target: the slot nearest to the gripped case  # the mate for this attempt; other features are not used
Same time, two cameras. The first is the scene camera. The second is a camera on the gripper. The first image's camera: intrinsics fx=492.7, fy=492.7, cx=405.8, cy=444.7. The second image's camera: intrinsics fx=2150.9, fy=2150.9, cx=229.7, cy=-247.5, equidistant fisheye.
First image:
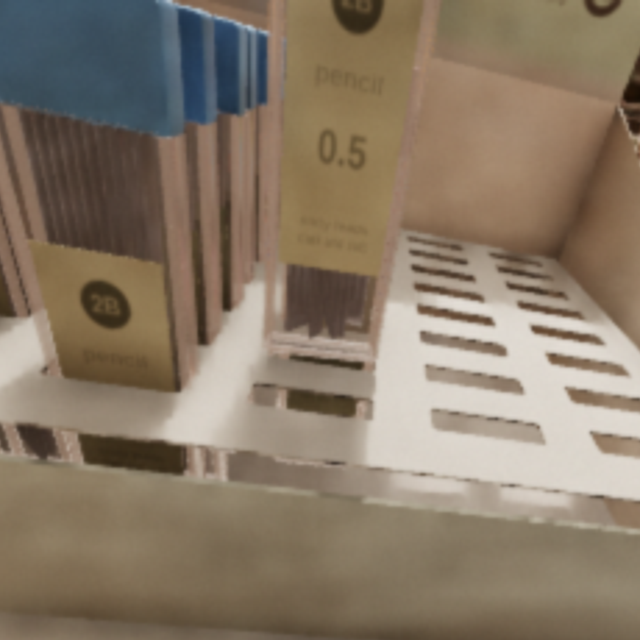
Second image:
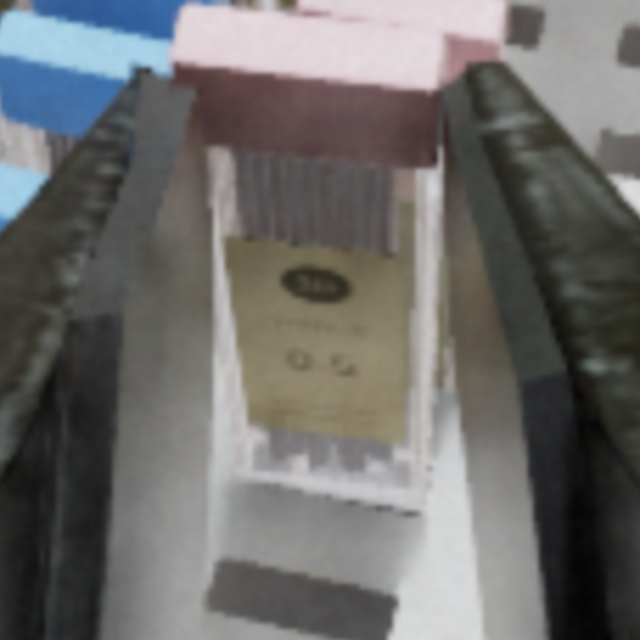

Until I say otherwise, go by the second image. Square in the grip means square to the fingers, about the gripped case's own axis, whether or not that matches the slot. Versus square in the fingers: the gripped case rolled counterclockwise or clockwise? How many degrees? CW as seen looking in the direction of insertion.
clockwise, 11°
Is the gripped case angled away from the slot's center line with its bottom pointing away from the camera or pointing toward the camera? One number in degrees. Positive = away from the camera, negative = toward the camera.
2
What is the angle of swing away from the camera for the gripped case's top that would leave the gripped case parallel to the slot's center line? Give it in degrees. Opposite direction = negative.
2
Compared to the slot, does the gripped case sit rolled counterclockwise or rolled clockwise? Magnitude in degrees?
counterclockwise, 5°
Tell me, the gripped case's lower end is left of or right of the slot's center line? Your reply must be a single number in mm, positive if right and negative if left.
-0.5
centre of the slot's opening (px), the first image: (322, 356)
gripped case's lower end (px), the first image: (320, 350)
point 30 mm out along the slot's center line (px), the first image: (344, 150)
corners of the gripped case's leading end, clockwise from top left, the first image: (265, 335), (374, 348), (376, 365), (262, 352)
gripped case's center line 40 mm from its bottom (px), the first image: (352, 40)
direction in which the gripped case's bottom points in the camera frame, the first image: [-0.20, 0.77, 0.61]
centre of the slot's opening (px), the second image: (338, 472)
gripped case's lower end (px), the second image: (334, 468)
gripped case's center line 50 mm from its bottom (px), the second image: (318, 217)
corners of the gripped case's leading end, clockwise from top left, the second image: (245, 430), (431, 454), (423, 507), (235, 482)
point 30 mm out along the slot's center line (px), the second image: (333, 328)
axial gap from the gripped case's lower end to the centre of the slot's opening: 1.1 mm
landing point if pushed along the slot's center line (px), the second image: (334, 473)
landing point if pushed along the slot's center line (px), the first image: (320, 356)
